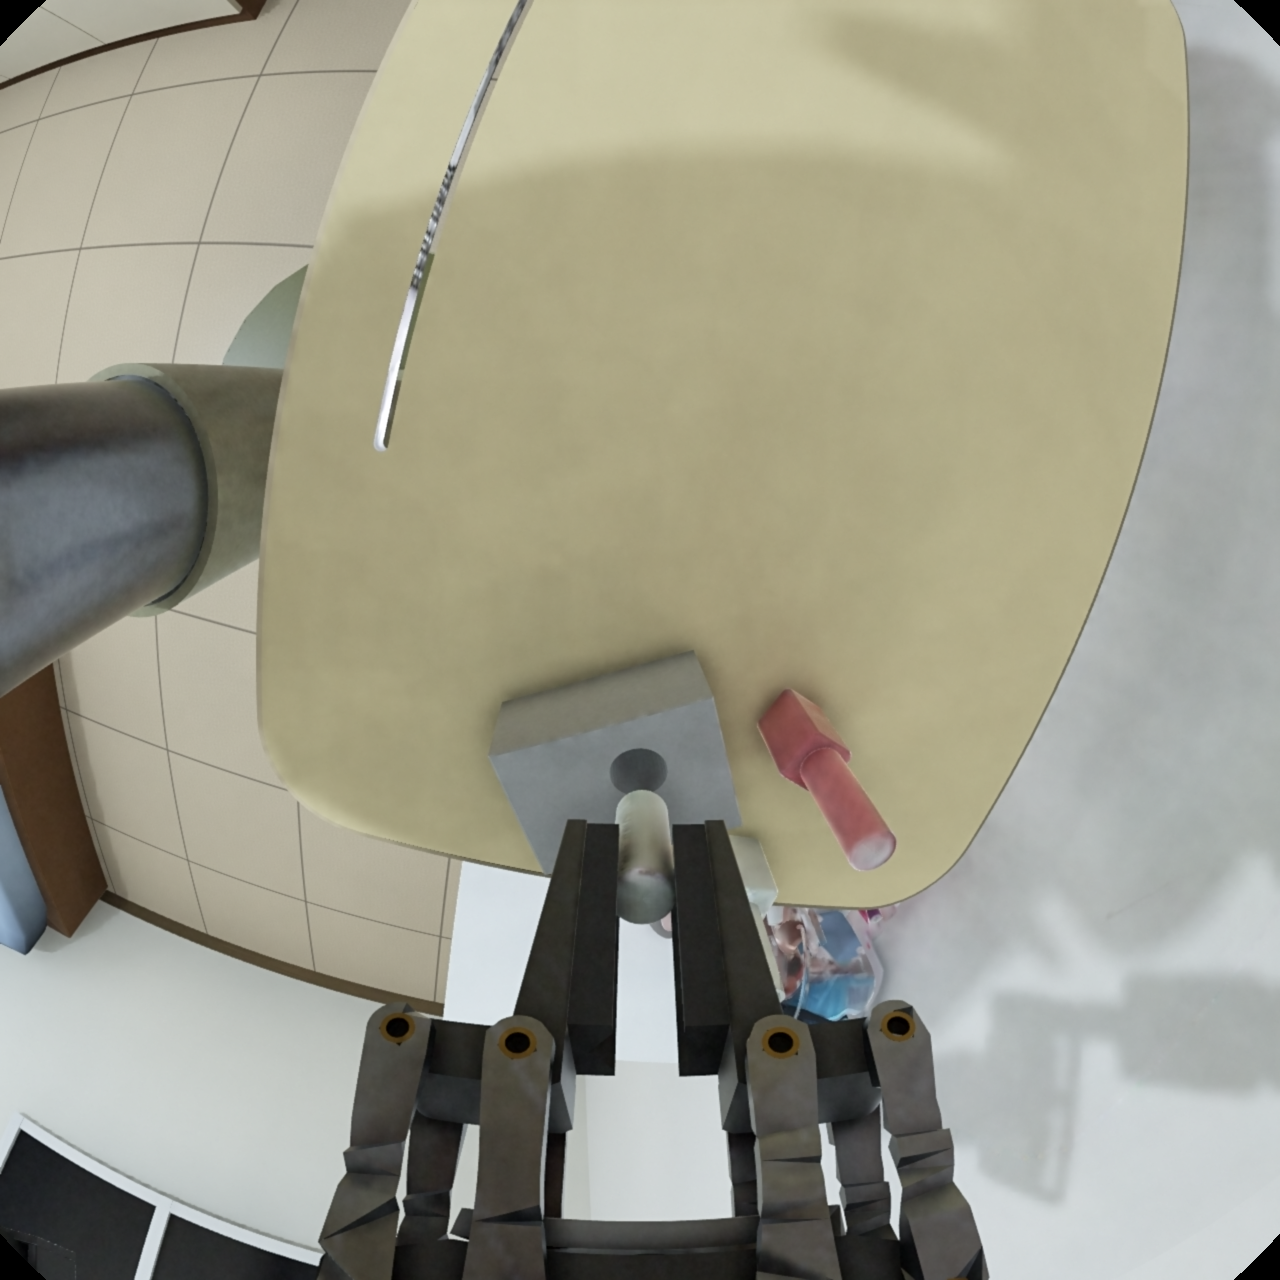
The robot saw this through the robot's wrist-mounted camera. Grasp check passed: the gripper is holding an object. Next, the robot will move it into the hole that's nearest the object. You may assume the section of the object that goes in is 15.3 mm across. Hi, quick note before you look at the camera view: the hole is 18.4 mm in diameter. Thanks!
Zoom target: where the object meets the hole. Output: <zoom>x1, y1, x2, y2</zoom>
<zoom>420, 610, 770, 960</zoom>
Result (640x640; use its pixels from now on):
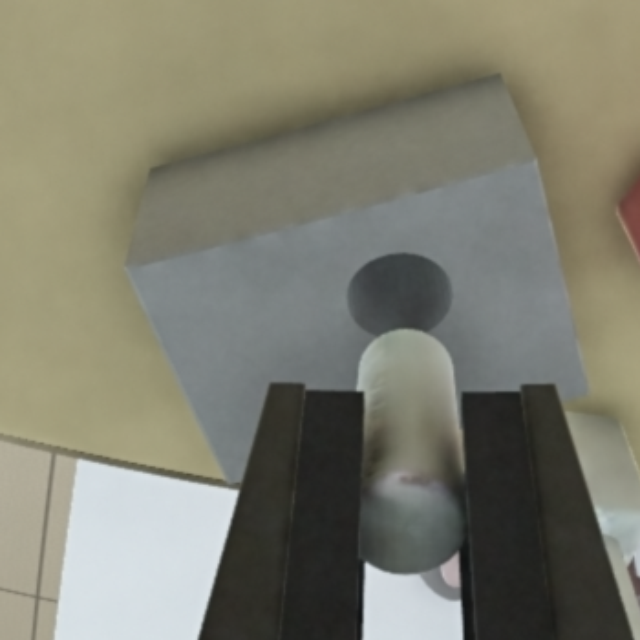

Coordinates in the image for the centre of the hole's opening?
(399, 297)

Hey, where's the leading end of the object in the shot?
(406, 368)

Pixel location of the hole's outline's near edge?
(393, 252)

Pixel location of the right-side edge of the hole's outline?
(452, 289)

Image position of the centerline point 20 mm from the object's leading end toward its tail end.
(409, 425)

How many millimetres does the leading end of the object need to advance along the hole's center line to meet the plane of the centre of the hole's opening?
19.4 mm

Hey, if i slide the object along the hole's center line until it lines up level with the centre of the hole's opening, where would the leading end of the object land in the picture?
(396, 300)

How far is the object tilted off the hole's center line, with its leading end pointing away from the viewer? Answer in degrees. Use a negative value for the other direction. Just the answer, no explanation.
14

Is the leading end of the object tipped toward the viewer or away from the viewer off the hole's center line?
Away

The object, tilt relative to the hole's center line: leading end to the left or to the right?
Right

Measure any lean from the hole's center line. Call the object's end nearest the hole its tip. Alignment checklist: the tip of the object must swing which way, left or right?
left

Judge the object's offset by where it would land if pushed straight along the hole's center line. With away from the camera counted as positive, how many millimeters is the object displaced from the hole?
0.7 mm
